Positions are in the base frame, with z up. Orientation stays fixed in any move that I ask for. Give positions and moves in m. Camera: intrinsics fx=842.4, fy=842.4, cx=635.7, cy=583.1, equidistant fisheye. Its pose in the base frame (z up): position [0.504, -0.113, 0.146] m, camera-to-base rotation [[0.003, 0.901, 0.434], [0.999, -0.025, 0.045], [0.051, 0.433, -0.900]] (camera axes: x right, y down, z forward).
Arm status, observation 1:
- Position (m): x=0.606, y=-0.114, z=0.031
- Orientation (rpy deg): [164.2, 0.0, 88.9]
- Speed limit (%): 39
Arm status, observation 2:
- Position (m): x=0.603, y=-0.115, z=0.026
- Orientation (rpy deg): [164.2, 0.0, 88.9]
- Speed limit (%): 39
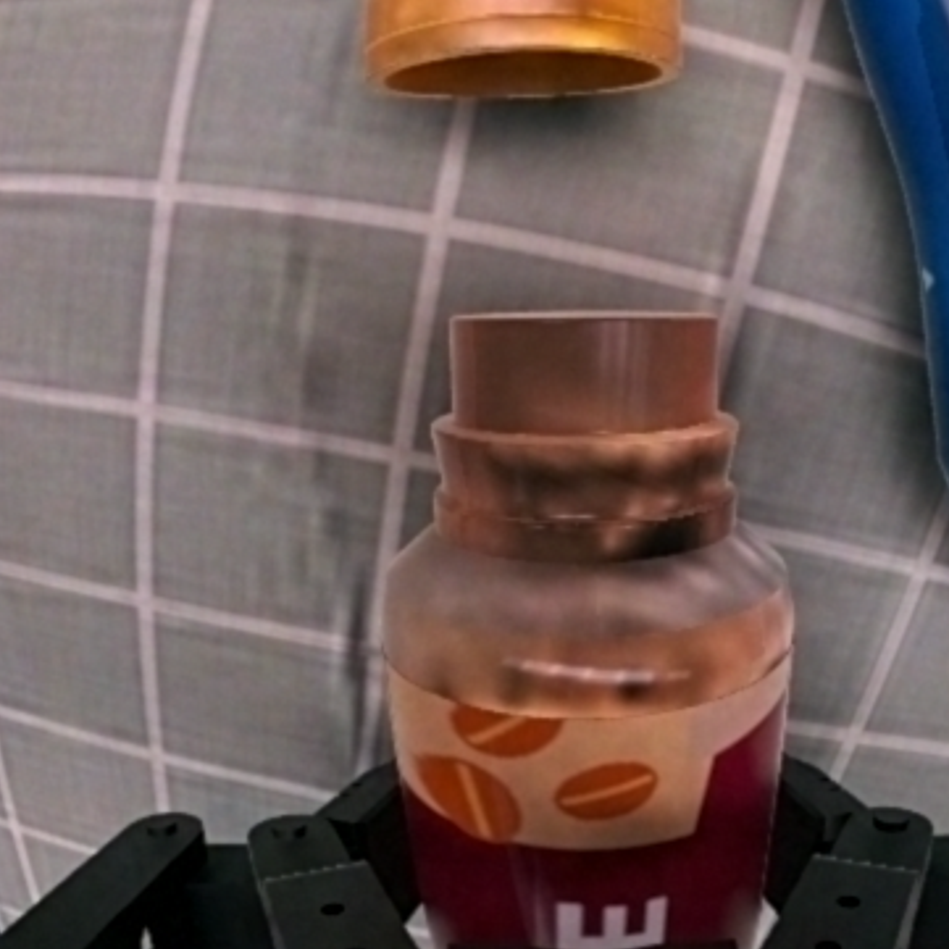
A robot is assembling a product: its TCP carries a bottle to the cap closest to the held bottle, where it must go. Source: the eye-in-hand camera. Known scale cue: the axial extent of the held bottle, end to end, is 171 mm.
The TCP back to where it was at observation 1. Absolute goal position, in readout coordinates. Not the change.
x=0.606, y=-0.114, z=0.031
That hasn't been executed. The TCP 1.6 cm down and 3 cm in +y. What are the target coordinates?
x=0.603, y=-0.085, z=0.010
